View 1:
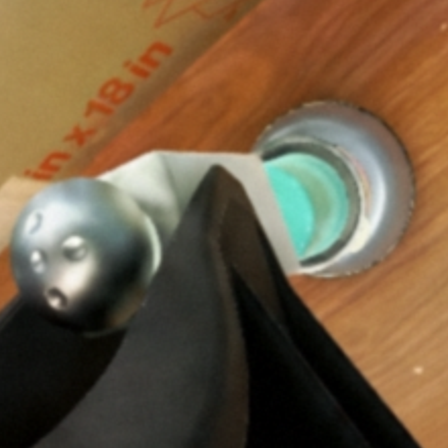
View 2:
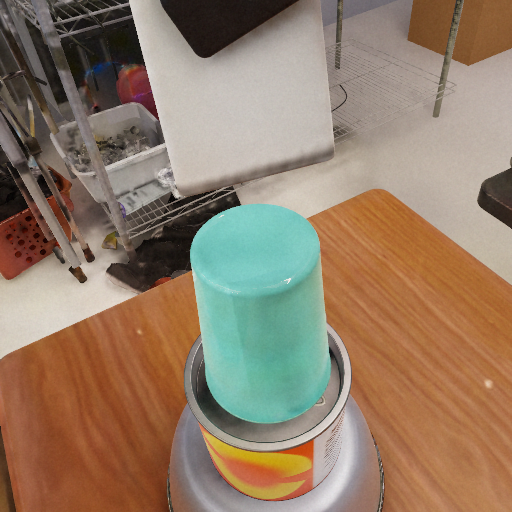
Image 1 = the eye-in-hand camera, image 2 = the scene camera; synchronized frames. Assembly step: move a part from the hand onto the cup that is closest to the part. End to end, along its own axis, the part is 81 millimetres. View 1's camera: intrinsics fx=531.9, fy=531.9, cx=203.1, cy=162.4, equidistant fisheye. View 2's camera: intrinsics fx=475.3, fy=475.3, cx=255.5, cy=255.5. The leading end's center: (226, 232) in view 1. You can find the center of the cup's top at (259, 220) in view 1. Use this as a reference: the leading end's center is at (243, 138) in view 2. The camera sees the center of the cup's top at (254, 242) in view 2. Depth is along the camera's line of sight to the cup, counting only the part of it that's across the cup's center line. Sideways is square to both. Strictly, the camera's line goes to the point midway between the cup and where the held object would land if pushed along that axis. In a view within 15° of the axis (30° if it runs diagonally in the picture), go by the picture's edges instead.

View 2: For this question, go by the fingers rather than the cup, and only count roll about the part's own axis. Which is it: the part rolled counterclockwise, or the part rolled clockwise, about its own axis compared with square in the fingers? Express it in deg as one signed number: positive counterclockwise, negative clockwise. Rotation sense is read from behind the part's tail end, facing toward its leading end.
-1
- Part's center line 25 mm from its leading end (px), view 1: (190, 238)
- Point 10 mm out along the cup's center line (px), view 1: (251, 222)
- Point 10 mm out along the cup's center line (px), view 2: (251, 216)
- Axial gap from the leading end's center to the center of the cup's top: 35.1 mm
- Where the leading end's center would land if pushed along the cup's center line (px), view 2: (254, 242)
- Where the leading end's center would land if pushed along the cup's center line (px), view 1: (259, 220)
